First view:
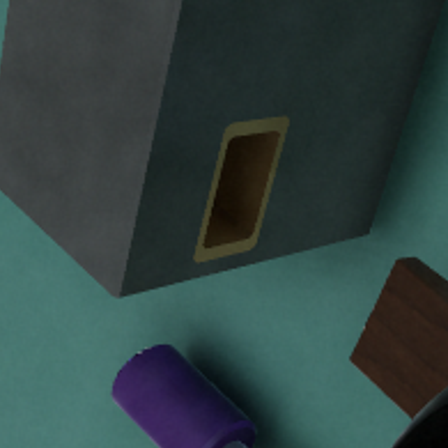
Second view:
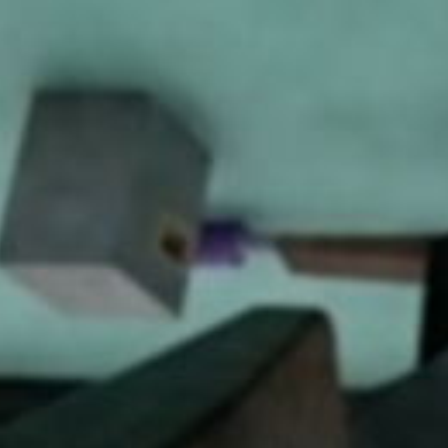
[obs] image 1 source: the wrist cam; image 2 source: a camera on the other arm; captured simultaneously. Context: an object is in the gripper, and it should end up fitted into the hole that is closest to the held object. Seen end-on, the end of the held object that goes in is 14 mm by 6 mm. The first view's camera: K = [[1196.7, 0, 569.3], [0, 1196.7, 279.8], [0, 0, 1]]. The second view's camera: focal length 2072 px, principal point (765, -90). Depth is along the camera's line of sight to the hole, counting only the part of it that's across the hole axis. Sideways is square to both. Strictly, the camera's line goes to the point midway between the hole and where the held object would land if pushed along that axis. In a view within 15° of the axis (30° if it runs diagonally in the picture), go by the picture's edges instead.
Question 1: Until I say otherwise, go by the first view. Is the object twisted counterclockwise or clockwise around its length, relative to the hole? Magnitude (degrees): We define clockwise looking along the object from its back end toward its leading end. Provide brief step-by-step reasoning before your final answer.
Across its leading end, its midline runs from (356, 358) to (405, 254)
Matched to the hole, that would run from (362, 356) to (398, 256)
So it's rolled about 9° clockwise
Answer: Clockwise, 9 degrees

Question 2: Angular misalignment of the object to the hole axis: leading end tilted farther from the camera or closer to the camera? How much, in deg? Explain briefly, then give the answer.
Leading end at (380, 307)
10 mm back along its center line: (443, 360)
If it were straight, that would be at (443, 359)
The difference has a component of 0.6 px farther from the camera
At about 4.06 px/mm, that's 0.6 / 4.06 = 0.1 mm
Its back end leans asin(0.1 / 10) = 1° that way, so its leading end points closer to the camera
Answer: Closer, 1 degree

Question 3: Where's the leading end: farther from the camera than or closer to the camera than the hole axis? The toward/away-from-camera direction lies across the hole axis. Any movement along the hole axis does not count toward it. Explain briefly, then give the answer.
The first view: leading end at (380, 307), hole at (241, 190)
The second view: leading end at (282, 256), hole at (174, 243)
Let g be the gap along the axis, d the offset away from the first view's camera, and s the offset downward in the first view
s ≈ 0.3 mm
In the first view it looks 19.4 mm out along the axis: 0.79 g + 0.62 d = 19.4
In the second view it looks 2.1 mm across the axis (down is positive): -0.56 d + 0.83 s = 2.1
Solving: g = 27.2 mm, d = -3.3 mm
Answer: Closer
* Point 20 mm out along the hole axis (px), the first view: (350, 279)
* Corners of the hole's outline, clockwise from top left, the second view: (165, 216), (189, 238), (183, 270), (158, 248)
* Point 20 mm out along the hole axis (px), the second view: (256, 245)
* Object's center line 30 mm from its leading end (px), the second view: (409, 259)
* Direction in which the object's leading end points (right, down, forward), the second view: [-0.99, -0.01, 0.12]
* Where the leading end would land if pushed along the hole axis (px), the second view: (168, 252)
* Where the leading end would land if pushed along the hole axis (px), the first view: (225, 180)
